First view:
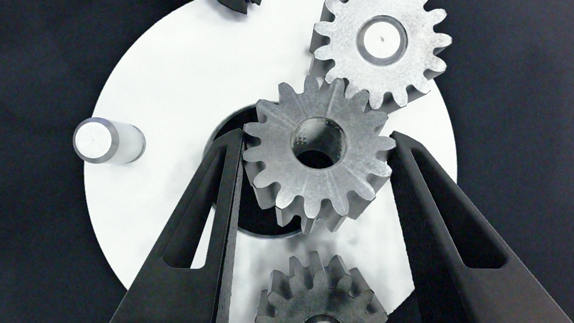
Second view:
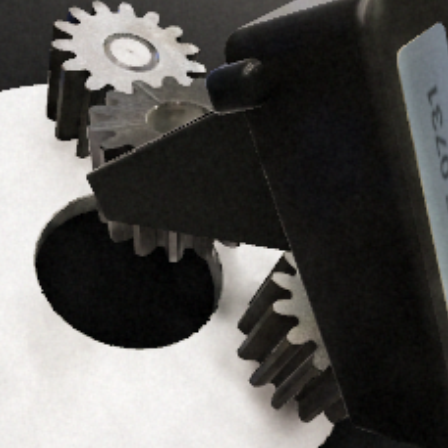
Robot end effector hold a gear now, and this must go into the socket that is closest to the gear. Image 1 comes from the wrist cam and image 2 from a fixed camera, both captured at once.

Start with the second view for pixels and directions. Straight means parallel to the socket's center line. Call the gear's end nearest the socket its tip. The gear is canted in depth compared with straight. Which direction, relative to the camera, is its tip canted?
Toward the camera
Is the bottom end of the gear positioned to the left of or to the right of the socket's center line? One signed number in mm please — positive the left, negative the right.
-6.6
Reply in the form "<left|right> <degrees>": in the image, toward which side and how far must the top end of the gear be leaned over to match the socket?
right 17
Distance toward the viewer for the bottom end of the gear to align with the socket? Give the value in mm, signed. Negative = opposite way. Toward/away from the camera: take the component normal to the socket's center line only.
13.3
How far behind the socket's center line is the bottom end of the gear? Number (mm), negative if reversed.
13.3
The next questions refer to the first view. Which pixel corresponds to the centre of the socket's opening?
(270, 170)
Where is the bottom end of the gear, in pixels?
(312, 171)
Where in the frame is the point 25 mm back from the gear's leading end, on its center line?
(318, 144)
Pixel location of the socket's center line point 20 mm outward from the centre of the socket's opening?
(267, 172)
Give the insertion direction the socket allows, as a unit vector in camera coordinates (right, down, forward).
[0.00, 0.00, 1.00]
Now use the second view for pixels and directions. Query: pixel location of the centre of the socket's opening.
(133, 264)
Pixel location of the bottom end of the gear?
(180, 208)
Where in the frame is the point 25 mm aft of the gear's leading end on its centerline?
(179, 122)
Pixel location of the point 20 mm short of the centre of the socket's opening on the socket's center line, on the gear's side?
(148, 219)
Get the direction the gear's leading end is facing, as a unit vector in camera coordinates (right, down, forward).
[-0.06, 0.67, 0.74]
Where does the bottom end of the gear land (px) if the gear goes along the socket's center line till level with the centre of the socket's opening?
(169, 237)
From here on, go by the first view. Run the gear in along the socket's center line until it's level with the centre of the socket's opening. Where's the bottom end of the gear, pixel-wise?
(310, 170)
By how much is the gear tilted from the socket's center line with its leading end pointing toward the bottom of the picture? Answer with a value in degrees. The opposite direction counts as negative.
19
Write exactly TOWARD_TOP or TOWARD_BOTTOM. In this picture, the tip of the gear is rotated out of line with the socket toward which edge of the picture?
TOWARD_BOTTOM
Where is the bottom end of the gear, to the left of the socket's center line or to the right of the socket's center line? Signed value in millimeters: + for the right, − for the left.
14.8
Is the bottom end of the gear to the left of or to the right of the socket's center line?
right
